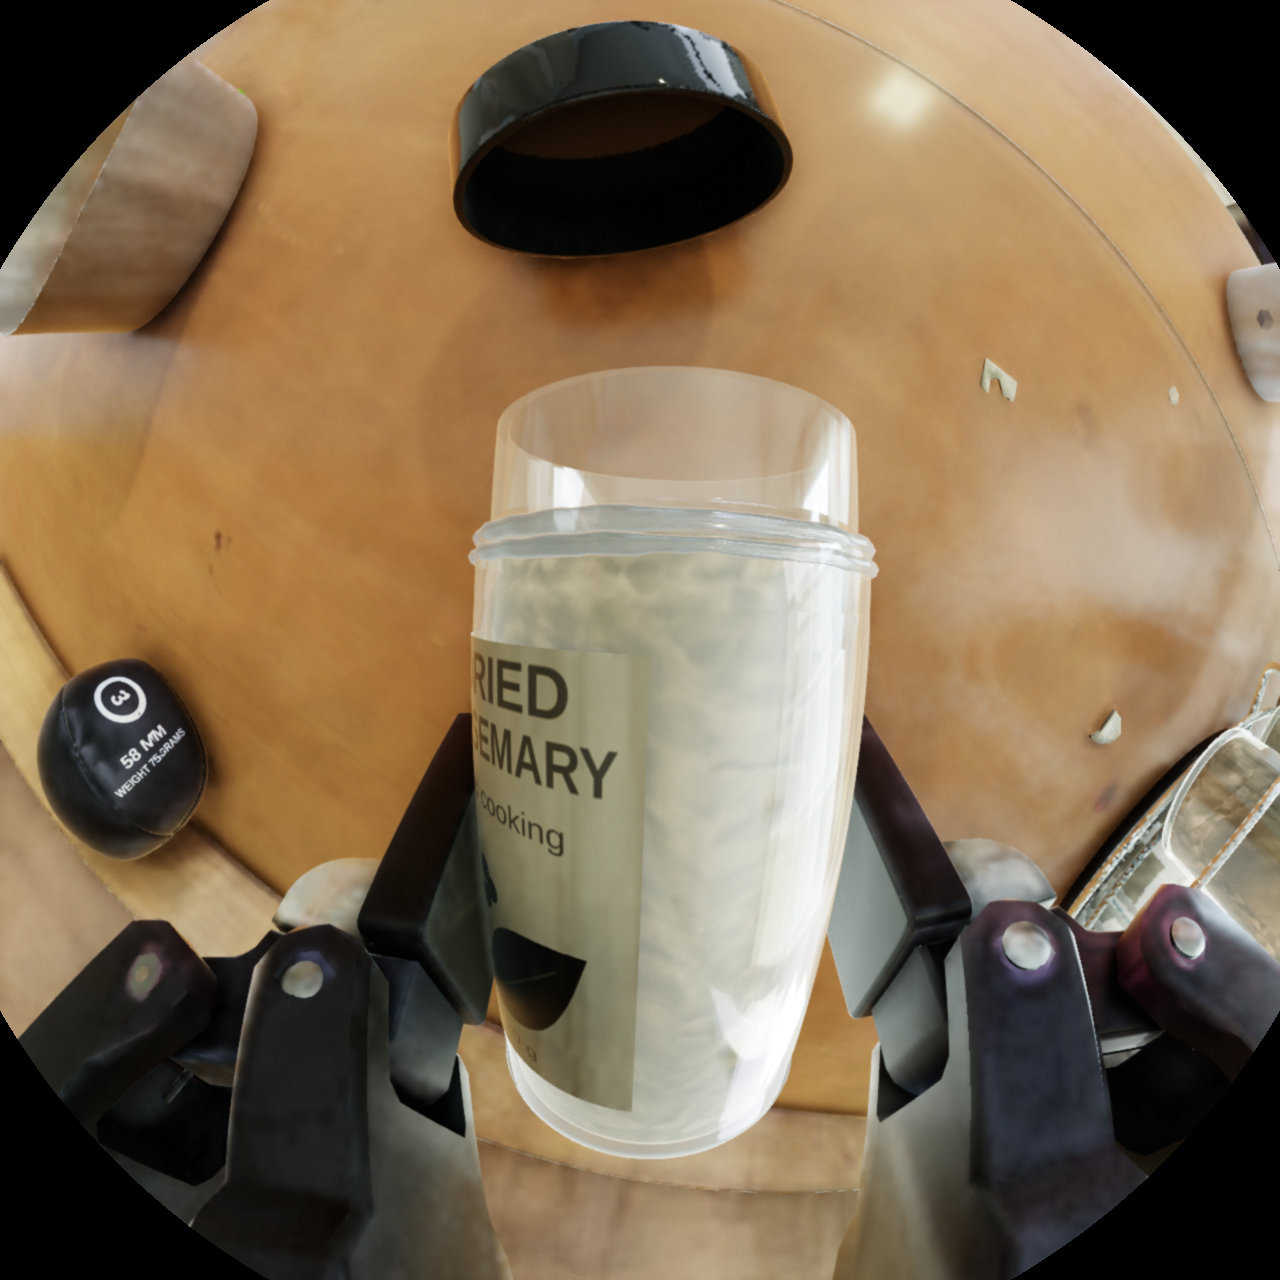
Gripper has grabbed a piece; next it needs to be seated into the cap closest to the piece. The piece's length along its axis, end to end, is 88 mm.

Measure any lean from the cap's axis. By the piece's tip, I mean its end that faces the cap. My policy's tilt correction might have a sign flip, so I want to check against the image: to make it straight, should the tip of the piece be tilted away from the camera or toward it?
The tip should be tilted toward the camera.

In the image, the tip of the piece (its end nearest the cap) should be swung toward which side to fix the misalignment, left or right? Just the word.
left

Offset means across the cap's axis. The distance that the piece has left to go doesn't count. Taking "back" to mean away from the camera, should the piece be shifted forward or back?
back

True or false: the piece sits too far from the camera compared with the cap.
False
